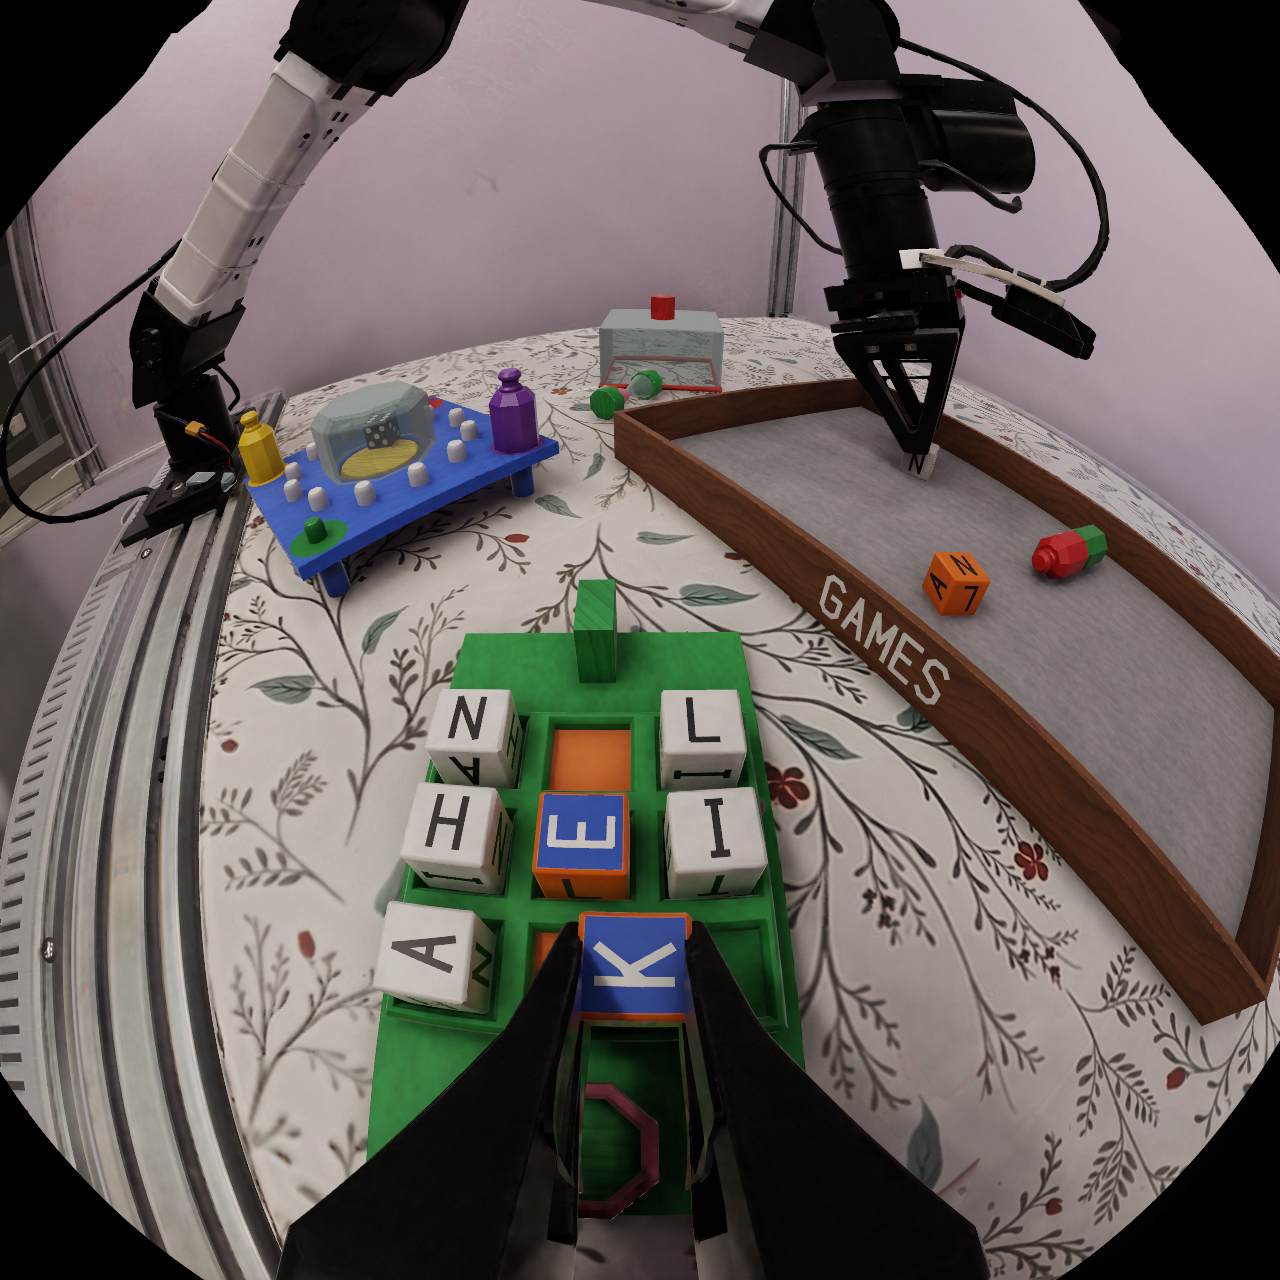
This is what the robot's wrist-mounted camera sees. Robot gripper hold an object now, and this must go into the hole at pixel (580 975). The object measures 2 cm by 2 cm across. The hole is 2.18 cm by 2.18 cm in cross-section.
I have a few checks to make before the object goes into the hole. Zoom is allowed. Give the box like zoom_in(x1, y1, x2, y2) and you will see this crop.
zoom_in(390, 740, 790, 1140)
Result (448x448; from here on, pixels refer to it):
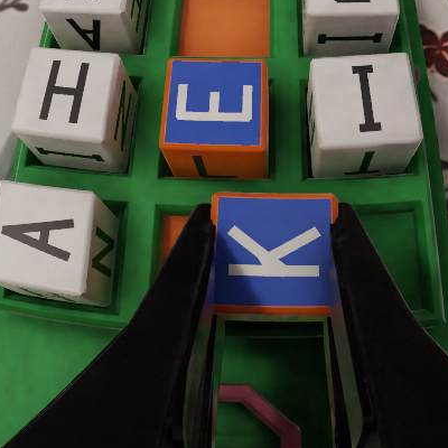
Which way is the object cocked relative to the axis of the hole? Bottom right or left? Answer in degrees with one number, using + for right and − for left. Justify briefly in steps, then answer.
Bottom at [273, 270]
20 mm back along its center line: [274, 251]
If it were straight, that would be at [272, 251]
The difference has a component of 1.4 px right
At about 6.63 px/mm, that's 1.4 / 6.63 = 0.2 mm
Its top leans asin(0.2 / 20) = 1° that way, so its bottom points left
=> -1
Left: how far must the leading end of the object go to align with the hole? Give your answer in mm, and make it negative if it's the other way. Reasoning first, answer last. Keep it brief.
Bottom at [273, 270], hole at [213, 263]
Gap along the axis ≈ 5.3 mm
Pushed straight in, it lands at [273, 274]
Its miss has a component of 60.7 px right
Scale that way ≈ 5.28 px/mm
Offset = 60.7 / 5.28 = 11.5 mm
=> 11.5
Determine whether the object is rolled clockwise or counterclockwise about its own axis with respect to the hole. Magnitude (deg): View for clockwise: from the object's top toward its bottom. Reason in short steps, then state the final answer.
Across its bottom, its midline runs from [218, 268] to [328, 270]
Matched to the hole, that would run from [218, 269] to [328, 269]
So it's rolled about 1° clockwise
=> 1° clockwise
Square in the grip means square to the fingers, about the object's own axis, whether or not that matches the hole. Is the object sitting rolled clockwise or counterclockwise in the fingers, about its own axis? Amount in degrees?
1° clockwise
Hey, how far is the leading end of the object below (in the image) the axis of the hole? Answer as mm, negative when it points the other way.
1.9
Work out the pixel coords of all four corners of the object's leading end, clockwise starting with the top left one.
[220, 218], [327, 219], [329, 321], [215, 319]
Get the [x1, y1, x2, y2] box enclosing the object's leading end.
[215, 218, 329, 321]
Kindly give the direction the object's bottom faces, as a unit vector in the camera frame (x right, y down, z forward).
[-0.01, 0.71, 0.70]
